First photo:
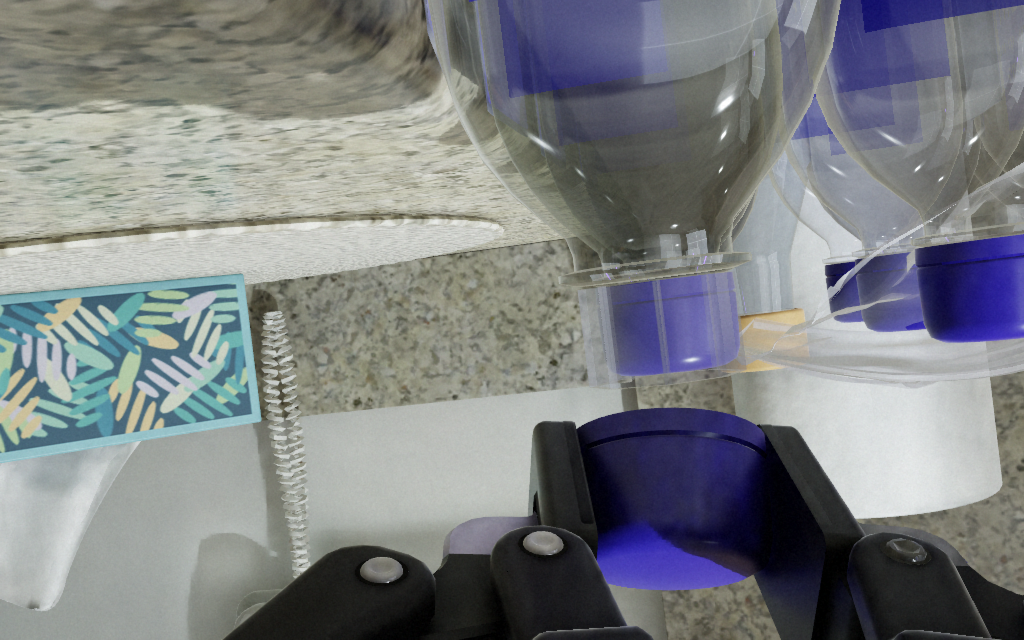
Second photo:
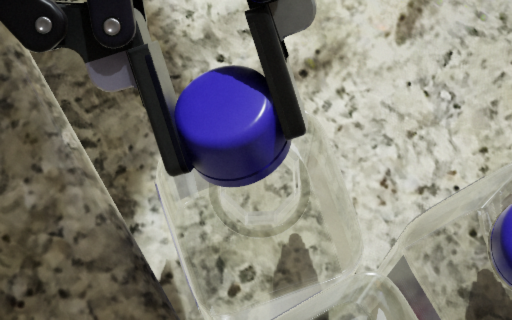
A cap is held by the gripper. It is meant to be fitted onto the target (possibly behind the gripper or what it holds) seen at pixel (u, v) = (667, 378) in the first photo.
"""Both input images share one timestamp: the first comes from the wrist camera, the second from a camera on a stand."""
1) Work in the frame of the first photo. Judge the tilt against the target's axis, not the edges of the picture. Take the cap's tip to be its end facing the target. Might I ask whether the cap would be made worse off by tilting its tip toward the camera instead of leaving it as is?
No
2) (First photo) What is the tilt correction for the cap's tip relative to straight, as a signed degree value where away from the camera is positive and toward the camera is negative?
-28°
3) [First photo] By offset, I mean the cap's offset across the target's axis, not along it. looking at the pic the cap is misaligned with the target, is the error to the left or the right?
to the left
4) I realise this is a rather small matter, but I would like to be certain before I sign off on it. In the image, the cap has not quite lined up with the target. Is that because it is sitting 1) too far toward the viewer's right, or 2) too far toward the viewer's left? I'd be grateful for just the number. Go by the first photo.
2
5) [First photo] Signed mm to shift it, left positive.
-1.6 mm
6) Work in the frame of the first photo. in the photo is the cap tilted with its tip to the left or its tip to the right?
right
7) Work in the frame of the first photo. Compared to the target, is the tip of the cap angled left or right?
Right.
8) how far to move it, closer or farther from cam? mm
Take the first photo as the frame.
farther, 9.3 mm
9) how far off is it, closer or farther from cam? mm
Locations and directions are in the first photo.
closer, 9.3 mm
